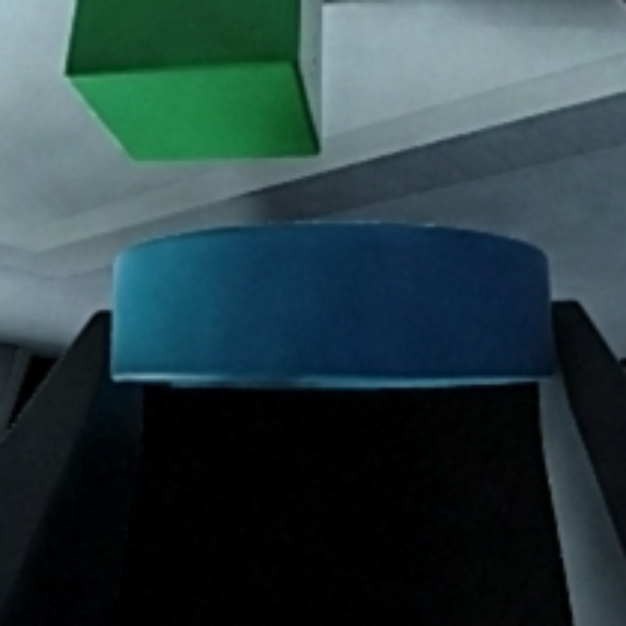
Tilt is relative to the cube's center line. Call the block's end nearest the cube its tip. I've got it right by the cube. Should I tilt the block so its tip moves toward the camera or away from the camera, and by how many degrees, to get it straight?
Tip away from the camera, 5°
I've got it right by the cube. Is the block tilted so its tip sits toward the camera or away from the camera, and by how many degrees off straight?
Tip toward the camera, 5°
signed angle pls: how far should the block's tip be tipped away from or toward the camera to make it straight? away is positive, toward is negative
+5°
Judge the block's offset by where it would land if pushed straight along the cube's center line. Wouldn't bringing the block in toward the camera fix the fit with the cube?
Yes
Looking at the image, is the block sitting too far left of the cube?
No
